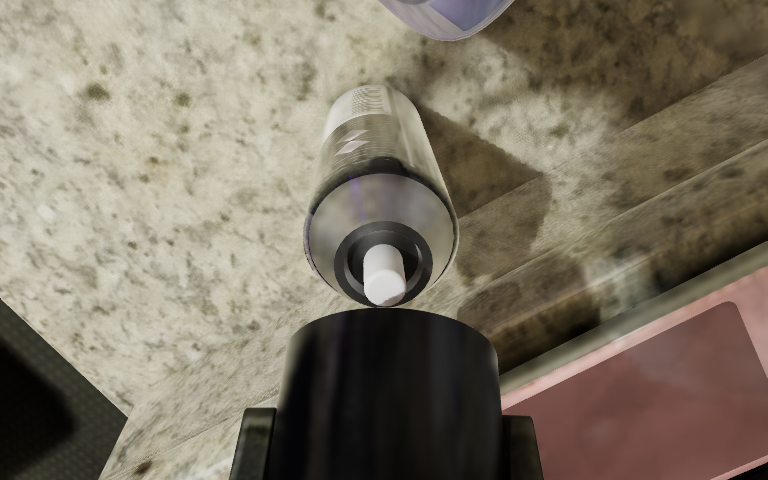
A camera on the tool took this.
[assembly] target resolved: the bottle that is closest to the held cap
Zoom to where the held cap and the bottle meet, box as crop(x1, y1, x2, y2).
crop(200, 130, 550, 480)
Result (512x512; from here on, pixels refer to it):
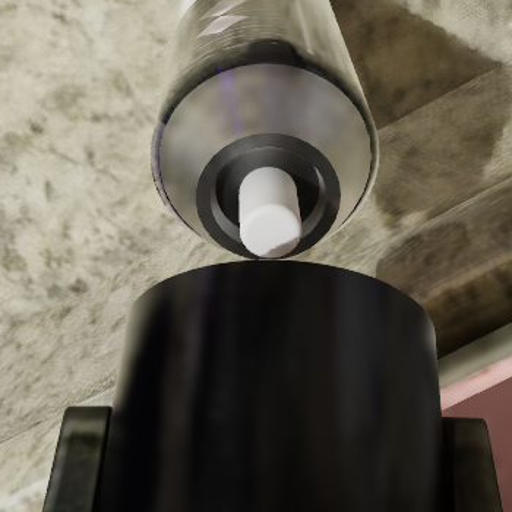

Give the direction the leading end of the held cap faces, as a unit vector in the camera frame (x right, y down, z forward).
[0.04, -0.79, 0.62]

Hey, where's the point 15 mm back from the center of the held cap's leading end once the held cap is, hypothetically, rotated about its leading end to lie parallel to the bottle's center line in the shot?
(284, 400)

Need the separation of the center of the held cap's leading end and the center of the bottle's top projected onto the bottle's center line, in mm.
24.9

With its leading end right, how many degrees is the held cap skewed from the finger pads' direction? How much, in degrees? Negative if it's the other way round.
1

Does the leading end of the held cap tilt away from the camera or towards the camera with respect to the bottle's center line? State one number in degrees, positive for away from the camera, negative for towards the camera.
-25

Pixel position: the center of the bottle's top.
(271, 234)

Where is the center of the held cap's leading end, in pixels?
(279, 338)

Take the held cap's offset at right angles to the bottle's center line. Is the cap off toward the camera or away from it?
away

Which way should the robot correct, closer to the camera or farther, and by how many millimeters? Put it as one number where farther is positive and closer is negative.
-5.4 mm

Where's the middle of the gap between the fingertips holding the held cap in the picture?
(273, 424)

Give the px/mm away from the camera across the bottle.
4.5

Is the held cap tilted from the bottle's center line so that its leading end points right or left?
Right
